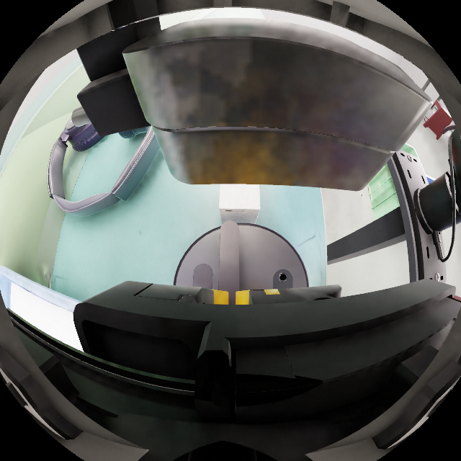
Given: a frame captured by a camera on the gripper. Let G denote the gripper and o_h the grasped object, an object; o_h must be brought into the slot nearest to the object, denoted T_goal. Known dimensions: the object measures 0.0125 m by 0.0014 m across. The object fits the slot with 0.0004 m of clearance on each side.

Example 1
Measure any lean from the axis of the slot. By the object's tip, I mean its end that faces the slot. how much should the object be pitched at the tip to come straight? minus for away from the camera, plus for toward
+5°
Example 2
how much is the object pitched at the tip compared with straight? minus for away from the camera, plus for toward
-5°
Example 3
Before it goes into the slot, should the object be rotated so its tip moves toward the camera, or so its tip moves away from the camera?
It should be rotated so its tip moves toward the camera.
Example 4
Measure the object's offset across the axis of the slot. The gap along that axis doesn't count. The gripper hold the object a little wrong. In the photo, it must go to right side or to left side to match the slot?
Right side
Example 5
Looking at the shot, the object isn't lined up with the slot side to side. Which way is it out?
Left
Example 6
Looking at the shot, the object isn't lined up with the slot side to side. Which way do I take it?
Right
